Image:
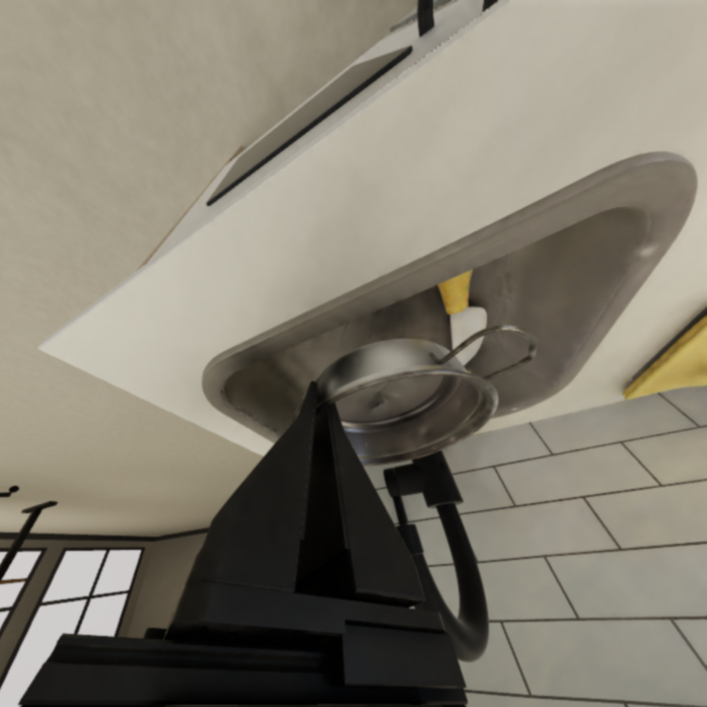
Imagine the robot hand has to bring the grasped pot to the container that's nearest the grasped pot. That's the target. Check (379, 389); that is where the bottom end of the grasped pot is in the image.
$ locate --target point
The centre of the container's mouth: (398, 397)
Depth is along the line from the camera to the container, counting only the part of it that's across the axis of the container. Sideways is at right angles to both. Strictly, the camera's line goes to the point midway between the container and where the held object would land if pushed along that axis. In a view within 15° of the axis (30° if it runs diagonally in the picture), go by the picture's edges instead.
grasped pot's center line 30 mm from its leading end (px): (392, 434)
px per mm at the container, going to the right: 1.4
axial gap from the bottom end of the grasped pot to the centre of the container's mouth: 10.5 mm
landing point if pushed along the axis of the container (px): (375, 376)
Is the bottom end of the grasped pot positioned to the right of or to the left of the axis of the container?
left
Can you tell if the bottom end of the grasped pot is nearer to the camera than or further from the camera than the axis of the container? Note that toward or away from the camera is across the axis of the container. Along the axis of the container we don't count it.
nearer
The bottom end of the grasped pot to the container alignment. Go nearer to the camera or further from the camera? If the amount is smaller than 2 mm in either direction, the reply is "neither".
further
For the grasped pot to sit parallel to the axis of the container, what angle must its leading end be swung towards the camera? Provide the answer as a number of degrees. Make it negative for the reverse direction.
0.7
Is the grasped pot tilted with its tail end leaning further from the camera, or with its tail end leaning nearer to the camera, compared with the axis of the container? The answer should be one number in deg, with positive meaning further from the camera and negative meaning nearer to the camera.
-0.7
